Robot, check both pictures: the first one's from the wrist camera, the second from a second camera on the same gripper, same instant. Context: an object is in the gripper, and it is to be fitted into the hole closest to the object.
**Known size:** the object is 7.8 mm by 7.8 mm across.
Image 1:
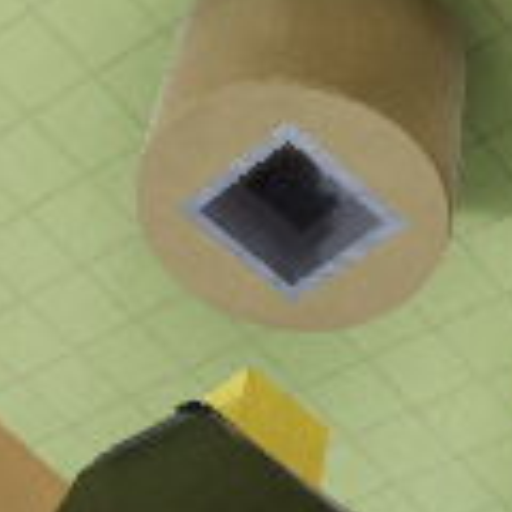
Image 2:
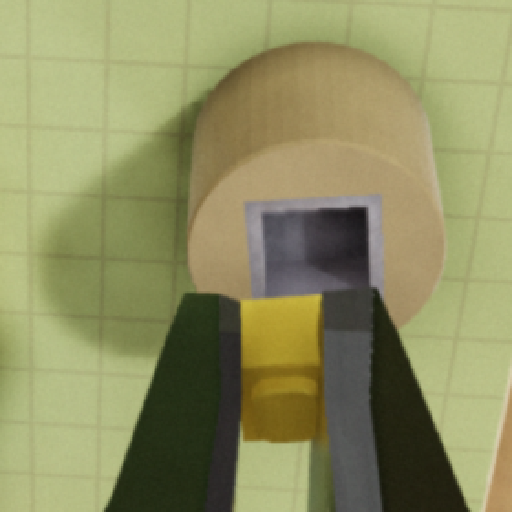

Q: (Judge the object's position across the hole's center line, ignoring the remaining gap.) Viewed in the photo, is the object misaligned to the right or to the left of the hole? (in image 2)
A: Left

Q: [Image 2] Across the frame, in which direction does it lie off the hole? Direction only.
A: left

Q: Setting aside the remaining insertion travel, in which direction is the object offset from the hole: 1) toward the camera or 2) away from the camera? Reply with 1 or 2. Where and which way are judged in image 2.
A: 1

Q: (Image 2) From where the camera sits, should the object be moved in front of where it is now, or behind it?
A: behind

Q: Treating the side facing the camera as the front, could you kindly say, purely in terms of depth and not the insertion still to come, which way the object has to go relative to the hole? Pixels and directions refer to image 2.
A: Toward the back
